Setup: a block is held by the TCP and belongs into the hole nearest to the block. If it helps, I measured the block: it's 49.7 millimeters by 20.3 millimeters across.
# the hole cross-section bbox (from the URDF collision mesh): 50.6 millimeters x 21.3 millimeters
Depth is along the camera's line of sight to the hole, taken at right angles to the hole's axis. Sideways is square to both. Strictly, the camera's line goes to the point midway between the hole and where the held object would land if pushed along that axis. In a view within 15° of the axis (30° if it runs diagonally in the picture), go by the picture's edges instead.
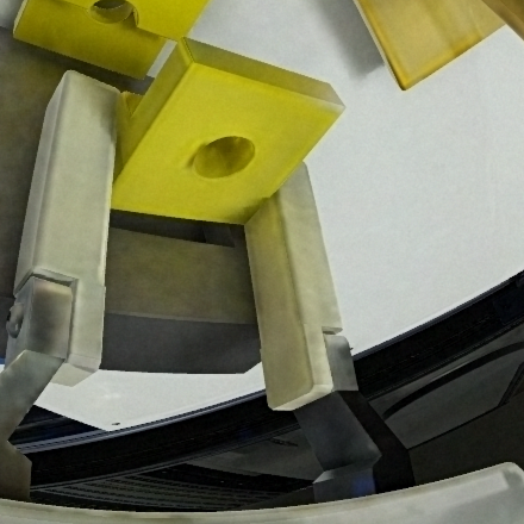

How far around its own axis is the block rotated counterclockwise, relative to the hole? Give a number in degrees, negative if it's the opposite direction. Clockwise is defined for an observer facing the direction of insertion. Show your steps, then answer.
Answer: Across its leading end, its midline runs from (91, 178) to (235, 200)
Matched to the hole, that would run from (91, 172) to (237, 205)
So it's rolled about 5° counterclockwise
So: 5
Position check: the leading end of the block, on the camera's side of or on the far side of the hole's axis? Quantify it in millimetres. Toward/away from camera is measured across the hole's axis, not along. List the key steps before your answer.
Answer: Leading end at (169, 191), hole at (155, 207)
Gap along the axis ≈ 4.4 mm
Pushed straight in, it lands at (162, 200)
Its miss has a component of 9.5 px away from the camera
Scale that way ≈ 2.22 px/mm
Offset = 9.5 / 2.22 = 4.3 mm
So: Far side, 4.3 mm
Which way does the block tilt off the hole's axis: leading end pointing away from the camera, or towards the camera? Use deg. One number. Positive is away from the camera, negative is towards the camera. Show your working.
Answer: Leading end at (169, 191)
50 mm back along its center line: (262, 64)
If it were straight, that would be at (261, 67)
The difference has a component of 2.3 px away from the camera
At about 1.62 px/mm, that's 2.3 / 1.62 = 1.4 mm
Its back end leans asin(1.4 / 50) = 2° that way, so its leading end points towards the camera
So: -2
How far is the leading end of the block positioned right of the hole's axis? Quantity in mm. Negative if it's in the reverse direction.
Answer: 0.3
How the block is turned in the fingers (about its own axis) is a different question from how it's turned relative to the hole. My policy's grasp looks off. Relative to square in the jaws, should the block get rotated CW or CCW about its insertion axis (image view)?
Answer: CW
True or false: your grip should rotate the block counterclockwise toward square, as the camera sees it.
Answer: False
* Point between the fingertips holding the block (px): (184, 133)
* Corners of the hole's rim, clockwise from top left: (73, 161), (219, 194), (235, 247), (76, 220)
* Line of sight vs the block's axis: 52°
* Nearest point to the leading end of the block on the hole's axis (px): (162, 198)
